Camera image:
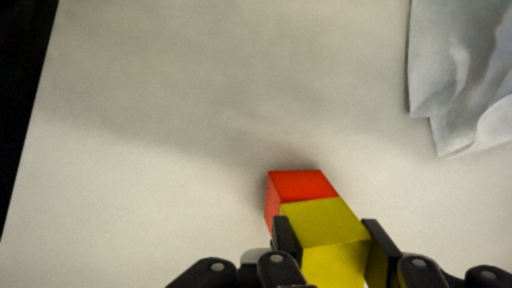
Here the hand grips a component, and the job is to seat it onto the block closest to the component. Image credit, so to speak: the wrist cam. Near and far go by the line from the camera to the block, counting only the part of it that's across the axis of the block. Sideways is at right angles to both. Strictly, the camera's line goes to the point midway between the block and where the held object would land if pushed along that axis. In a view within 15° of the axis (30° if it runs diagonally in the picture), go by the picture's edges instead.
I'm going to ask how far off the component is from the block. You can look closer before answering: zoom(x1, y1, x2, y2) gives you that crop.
zoom(250, 138, 400, 288)
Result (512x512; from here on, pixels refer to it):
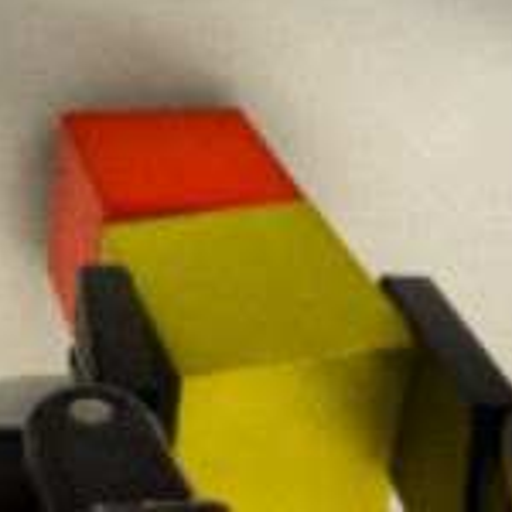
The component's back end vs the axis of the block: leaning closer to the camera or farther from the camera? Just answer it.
farther
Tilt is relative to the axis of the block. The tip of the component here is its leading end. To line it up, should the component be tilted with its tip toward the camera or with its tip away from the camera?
Tilt it 4° with its tip away from the camera.
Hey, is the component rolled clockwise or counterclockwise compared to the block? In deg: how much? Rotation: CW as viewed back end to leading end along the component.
counterclockwise, 3°
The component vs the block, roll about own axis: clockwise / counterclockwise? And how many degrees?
counterclockwise, 3°
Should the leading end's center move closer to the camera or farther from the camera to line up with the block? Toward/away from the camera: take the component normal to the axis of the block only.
farther
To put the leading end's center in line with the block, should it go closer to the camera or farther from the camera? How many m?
farther, 0.0027 m
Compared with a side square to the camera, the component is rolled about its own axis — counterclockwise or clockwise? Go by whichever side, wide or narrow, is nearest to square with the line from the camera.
clockwise
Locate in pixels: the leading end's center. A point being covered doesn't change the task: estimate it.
(199, 302)
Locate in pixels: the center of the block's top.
(200, 298)
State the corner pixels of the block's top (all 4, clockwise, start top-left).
(107, 211), (316, 202), (285, 377), (88, 392)
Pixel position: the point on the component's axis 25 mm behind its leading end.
(272, 432)
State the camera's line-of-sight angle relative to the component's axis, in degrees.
44°
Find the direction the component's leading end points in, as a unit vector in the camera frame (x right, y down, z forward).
[-0.24, -0.43, 0.87]
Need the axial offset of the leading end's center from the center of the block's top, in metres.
0.0038 m
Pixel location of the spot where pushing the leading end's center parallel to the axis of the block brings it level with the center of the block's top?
(190, 286)
